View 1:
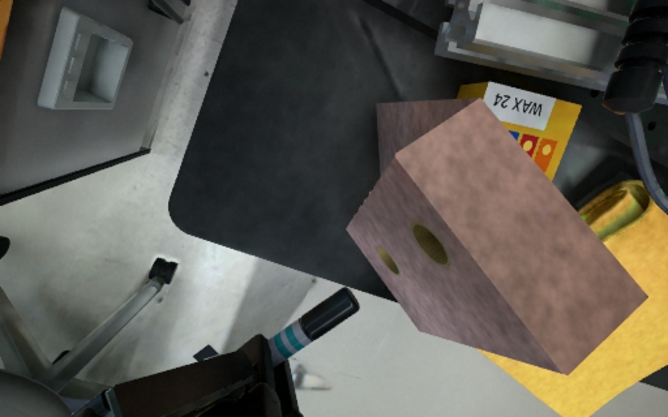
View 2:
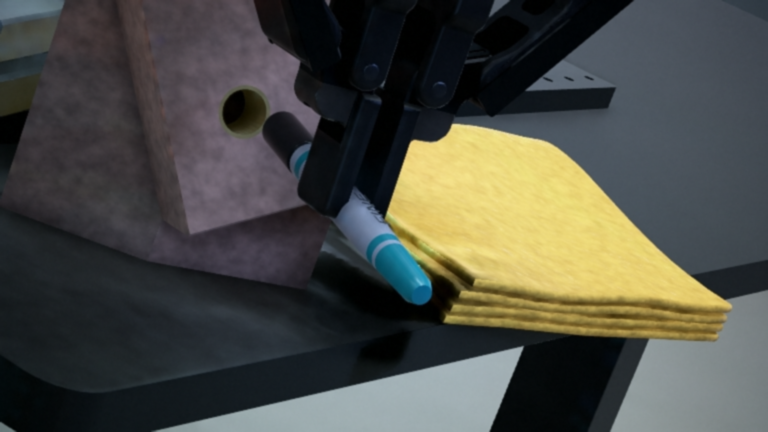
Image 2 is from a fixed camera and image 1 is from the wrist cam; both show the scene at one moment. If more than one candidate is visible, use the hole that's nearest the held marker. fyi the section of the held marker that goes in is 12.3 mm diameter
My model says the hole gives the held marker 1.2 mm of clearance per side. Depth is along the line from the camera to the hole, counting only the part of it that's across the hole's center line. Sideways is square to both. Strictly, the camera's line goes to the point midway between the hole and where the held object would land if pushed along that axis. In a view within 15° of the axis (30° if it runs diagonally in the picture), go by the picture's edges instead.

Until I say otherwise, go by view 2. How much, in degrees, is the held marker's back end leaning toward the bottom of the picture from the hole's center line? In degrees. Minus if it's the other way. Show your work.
Leading end at (279, 127)
50 mm back along its center line: (336, 195)
If it were straight, that would be at (333, 151)
The difference has a component of 38.9 px toward the bottom of the picture
At about 3.41 px/mm, that's 38.9 / 3.41 = 11.4 mm
Its back end leans asin(11.4 / 50) = 13° that way, so its leading end points toward the top of the picture
Final answer: 13

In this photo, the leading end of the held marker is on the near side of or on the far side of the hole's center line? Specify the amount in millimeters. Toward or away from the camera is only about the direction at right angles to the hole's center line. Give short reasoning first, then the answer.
View 2: leading end at (279, 127), hole at (244, 112)
View 1: leading end at (353, 297), hole at (388, 261)
Let g be the gap along the axis, d the offset away from view 2's camera, and s the offset downward in view 2
s ≈ 0.0 mm
In view 2 it looks 11.8 mm out along the axis: 0.33 g + 0.94 d = 11.8
In view 1 it looks 22.1 mm out along the axis: 0.97 g + 0.16 d + 0.19 s = 22.1
Solving: g = 22.0 mm, d = 4.8 mm
Final answer: Far side, 4.8 mm

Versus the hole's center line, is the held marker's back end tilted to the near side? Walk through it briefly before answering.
Leading end at (279, 127)
50 mm back along its center line: (336, 195)
If it were straight, that would be at (333, 151)
The difference has a component of 23.5 px to the far side
At about 3.16 px/mm, that's 23.5 / 3.16 = 7.4 mm
Its back end leans asin(7.4 / 50) = 9° that way, so its leading end points to the near side
Final answer: No
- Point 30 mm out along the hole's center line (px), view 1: (334, 300)
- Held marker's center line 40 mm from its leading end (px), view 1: (281, 346)
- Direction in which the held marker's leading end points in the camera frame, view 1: [0.82, -0.58, -0.06]
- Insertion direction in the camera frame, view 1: [0.81, -0.54, 0.21]
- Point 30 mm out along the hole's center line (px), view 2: (273, 125)
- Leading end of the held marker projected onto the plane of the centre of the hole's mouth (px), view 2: (257, 117)
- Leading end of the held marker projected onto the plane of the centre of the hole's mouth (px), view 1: (391, 268)

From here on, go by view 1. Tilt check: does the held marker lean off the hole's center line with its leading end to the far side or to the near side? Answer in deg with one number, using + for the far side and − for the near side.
-16
